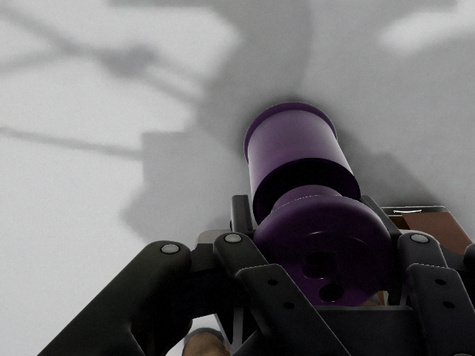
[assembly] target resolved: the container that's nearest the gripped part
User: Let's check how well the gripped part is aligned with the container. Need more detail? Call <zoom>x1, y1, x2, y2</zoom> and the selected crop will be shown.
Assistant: <zoom>220, 100, 430, 310</zoom>
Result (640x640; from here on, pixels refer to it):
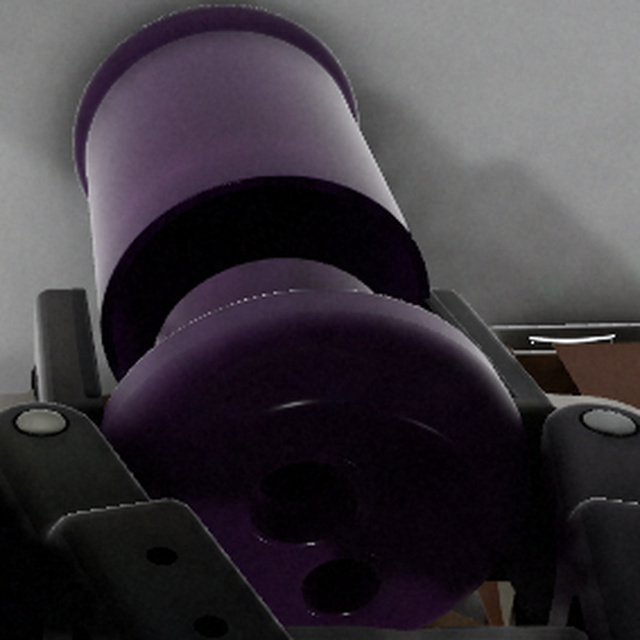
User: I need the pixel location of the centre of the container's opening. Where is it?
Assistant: (264, 320)
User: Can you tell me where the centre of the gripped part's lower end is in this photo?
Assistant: (272, 358)
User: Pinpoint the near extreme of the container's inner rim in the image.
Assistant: (229, 192)
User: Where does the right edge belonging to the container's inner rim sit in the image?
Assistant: (417, 280)
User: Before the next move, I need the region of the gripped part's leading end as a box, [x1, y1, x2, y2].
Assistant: [153, 258, 393, 448]
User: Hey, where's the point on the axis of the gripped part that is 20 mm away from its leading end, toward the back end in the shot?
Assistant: (302, 472)
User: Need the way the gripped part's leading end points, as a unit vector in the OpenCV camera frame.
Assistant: [-0.02, -0.53, 0.84]
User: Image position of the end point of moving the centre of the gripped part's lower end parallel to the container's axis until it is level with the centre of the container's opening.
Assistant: (258, 305)
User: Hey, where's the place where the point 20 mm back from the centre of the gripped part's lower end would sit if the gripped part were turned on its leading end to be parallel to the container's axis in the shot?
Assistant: (303, 469)
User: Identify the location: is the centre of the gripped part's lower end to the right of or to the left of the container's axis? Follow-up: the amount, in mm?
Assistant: 0 mm
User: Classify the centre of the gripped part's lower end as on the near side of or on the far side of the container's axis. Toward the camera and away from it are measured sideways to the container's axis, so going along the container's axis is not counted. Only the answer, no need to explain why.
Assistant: Near side
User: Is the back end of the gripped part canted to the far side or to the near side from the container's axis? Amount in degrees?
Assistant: Far side, 1°
